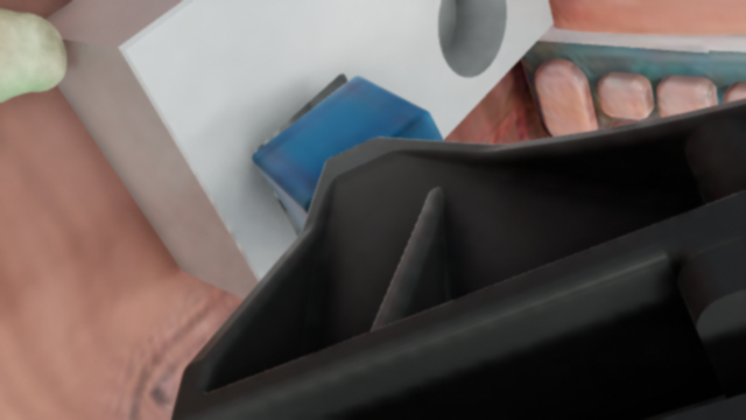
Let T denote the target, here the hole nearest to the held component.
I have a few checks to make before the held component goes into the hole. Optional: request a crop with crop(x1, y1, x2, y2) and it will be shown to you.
crop(90, 0, 450, 360)
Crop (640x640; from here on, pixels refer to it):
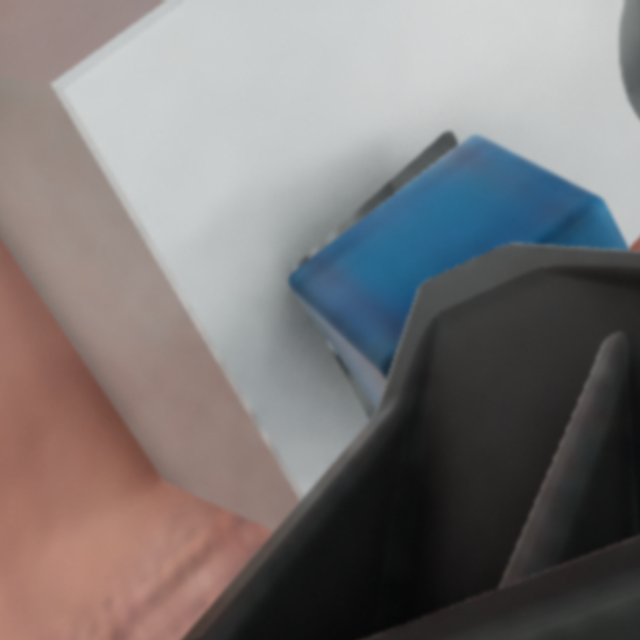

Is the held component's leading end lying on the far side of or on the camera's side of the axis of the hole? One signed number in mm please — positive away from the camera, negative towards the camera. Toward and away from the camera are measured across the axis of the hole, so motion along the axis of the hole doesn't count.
-2.7

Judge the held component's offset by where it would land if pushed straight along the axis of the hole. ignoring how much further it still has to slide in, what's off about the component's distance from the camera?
it's too close
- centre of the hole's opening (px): (418, 290)
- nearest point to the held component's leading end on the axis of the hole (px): (449, 298)
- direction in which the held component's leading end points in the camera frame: [-0.47, -0.37, 0.80]

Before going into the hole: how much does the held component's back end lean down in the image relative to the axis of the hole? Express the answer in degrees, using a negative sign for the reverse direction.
13
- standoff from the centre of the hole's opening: 5.9 mm

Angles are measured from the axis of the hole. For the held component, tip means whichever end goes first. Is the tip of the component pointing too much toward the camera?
No
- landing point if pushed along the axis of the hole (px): (405, 283)

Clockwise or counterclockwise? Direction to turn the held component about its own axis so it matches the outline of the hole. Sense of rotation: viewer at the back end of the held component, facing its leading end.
clockwise
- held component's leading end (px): (436, 290)
